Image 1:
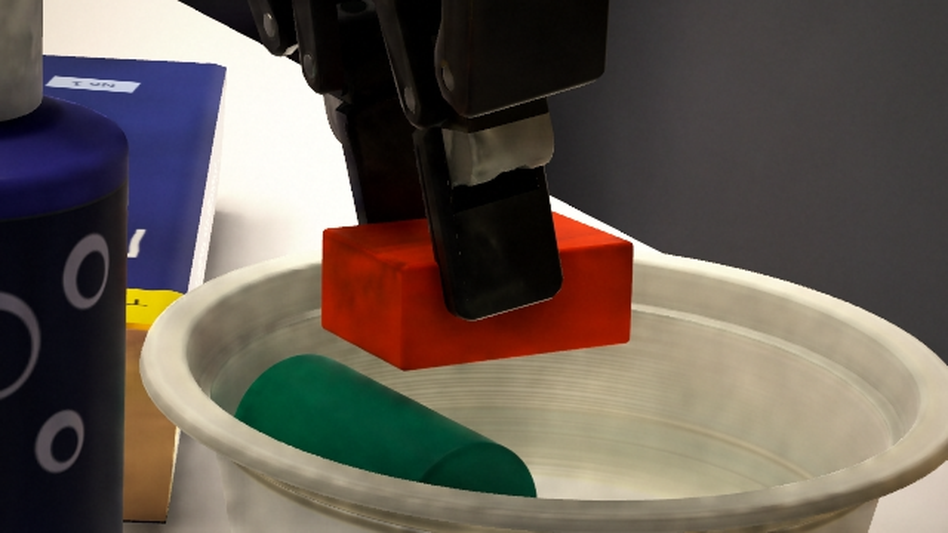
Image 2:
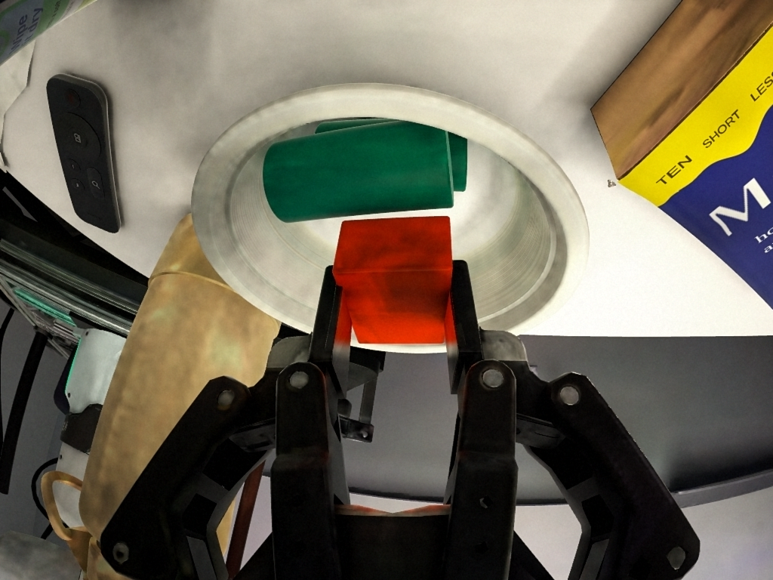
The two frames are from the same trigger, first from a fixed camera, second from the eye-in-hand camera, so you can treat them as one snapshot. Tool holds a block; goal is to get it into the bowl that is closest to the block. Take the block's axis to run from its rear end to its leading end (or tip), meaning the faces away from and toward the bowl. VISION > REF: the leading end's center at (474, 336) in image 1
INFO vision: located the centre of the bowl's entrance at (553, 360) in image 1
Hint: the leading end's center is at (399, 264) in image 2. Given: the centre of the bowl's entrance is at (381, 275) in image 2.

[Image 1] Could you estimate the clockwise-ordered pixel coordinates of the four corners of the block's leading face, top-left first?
(320, 329), (546, 302), (630, 344), (395, 374)

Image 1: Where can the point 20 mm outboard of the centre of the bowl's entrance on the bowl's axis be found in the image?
(560, 260)

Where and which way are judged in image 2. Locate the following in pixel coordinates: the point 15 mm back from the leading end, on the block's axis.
(397, 300)

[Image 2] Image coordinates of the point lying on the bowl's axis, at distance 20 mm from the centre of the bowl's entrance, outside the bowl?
(374, 321)

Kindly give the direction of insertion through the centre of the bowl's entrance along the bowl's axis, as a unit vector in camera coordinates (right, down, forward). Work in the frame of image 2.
[0.13, -0.84, 0.52]

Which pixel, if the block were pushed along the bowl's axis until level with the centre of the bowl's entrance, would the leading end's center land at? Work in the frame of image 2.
(400, 256)

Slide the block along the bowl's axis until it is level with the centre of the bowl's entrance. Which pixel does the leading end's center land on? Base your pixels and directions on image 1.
(473, 353)

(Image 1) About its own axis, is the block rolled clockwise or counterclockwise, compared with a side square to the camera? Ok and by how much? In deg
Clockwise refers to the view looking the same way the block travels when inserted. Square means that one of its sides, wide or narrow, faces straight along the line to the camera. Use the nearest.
28 deg counterclockwise

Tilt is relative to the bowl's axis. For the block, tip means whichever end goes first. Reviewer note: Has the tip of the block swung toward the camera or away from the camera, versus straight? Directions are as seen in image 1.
The tip has swung 3° toward the camera.

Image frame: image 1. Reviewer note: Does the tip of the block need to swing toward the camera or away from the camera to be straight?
The tip needs to swing 3° away from the camera.

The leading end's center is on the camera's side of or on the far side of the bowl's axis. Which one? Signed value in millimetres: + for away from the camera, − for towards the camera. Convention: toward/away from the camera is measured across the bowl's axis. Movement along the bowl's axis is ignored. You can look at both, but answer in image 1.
1

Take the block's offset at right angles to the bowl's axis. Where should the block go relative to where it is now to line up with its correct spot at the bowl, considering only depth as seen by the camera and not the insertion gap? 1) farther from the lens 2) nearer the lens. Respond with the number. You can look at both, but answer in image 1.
2

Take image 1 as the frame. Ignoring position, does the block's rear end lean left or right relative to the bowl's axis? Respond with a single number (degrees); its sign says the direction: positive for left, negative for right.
2

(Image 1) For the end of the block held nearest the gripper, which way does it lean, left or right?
left

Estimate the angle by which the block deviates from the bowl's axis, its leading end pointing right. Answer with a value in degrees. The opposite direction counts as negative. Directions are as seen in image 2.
-4
